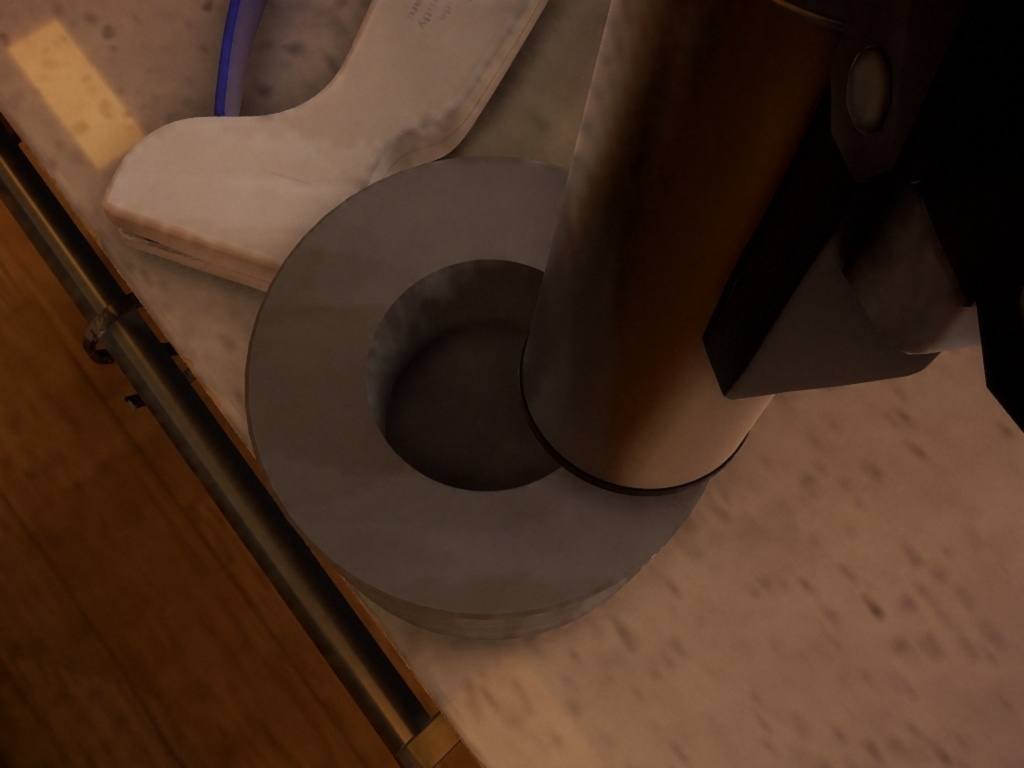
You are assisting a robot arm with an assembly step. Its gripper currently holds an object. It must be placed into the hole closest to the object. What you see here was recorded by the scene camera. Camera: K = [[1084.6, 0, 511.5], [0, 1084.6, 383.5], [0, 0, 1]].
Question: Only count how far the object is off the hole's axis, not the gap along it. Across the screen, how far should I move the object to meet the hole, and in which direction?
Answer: 21.4 mm to the left

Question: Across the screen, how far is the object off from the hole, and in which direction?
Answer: 21.4 mm to the right

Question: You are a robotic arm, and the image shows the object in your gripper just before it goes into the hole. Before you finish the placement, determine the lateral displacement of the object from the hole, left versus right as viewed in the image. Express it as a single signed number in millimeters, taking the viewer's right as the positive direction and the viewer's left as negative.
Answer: +21.4 mm

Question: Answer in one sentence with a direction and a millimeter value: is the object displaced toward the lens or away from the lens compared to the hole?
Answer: It is displaced 2.3 mm toward the lens.

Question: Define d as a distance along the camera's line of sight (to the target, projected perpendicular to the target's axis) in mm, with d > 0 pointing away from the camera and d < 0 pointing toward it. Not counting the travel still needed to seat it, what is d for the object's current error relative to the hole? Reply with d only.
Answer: -2.3

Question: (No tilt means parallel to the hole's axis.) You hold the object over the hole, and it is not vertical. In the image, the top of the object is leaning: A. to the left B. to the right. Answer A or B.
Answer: B

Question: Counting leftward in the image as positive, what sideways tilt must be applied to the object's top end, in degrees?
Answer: 3°

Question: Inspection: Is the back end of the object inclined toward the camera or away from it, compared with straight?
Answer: The back end is inclined 12° away from the camera.
